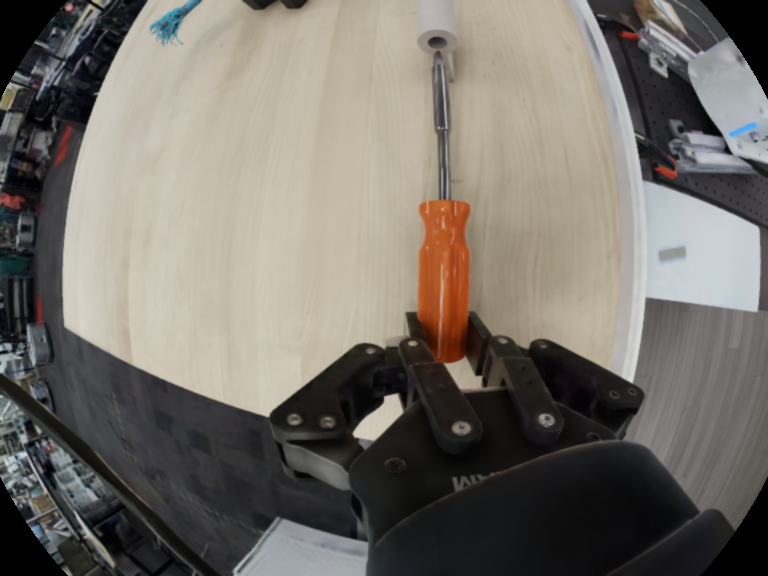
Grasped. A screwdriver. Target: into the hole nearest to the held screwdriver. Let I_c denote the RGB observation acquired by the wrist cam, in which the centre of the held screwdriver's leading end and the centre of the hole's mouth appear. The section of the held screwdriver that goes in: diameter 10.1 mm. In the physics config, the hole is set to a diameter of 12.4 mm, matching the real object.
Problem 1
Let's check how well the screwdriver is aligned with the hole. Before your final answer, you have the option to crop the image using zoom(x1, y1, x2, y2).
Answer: zoom(390, 10, 490, 110)
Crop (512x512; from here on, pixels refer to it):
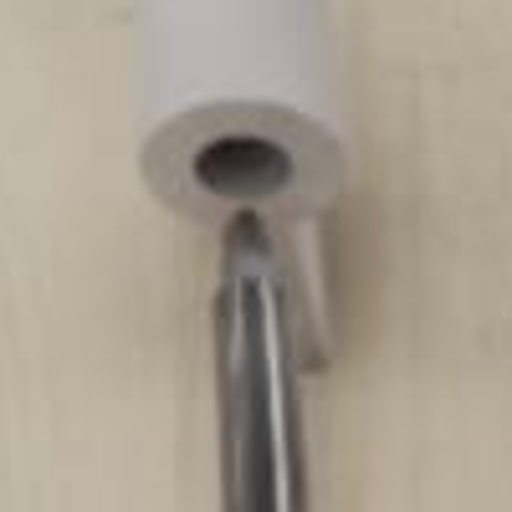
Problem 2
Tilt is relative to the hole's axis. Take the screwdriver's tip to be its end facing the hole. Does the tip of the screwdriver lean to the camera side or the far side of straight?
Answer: It leans to the camera side, by 4°.
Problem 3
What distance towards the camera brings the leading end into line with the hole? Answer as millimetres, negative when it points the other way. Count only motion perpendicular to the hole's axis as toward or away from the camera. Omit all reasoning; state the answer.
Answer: 2.0
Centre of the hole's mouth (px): (243, 168)
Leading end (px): (244, 214)
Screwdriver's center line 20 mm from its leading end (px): (254, 333)
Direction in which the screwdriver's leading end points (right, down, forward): [0.01, -0.99, -0.11]
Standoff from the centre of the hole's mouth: 7.0 mm
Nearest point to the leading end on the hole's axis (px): (245, 204)
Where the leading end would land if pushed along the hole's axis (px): (242, 178)
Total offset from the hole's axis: 2.0 mm
